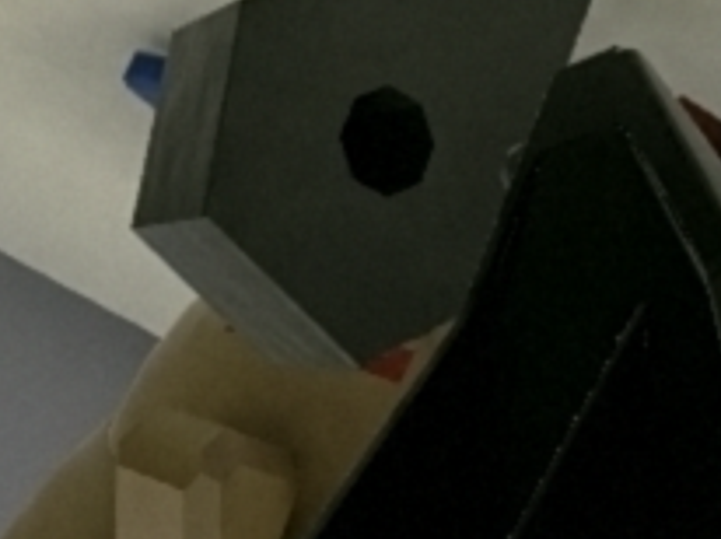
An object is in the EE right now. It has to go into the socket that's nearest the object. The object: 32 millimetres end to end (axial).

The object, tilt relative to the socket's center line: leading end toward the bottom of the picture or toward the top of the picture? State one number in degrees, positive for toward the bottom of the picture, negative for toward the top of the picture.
-3
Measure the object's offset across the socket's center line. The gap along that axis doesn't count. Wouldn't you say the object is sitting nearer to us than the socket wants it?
No
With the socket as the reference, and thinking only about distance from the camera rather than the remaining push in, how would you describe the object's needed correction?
Closer to the camera
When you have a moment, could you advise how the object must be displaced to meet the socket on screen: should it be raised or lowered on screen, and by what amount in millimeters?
Raised, 6.2 mm
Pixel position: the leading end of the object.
(507, 173)
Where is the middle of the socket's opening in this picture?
(387, 140)
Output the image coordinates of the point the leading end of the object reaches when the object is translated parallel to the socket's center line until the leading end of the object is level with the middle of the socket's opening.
(422, 186)
